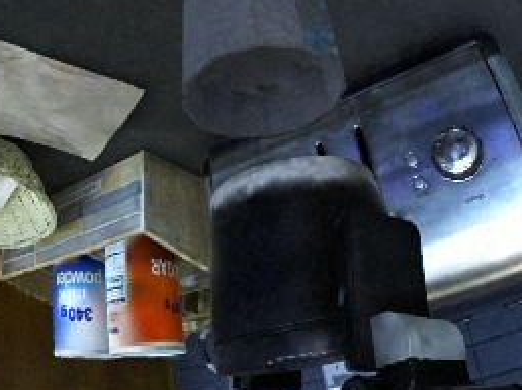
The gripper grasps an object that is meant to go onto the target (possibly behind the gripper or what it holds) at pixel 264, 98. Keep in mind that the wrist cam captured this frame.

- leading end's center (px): [292, 193]
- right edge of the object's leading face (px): [372, 179]
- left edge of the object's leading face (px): [212, 205]
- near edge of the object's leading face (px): [288, 156]
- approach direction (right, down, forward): [-0.19, -0.83, 0.52]
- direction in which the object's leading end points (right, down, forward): [-0.20, -0.83, 0.53]
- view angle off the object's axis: 68 degrees
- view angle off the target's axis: 56 degrees

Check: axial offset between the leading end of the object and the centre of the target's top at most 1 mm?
no
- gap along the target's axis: 23.1 mm
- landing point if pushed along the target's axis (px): [282, 128]
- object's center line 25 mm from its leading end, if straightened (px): [306, 271]

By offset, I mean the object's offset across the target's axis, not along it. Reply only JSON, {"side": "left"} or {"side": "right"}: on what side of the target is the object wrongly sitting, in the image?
{"side": "right"}

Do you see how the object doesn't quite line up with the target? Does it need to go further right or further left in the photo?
It needs to go further left.

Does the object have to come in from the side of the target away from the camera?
Yes
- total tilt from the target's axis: 1 degree
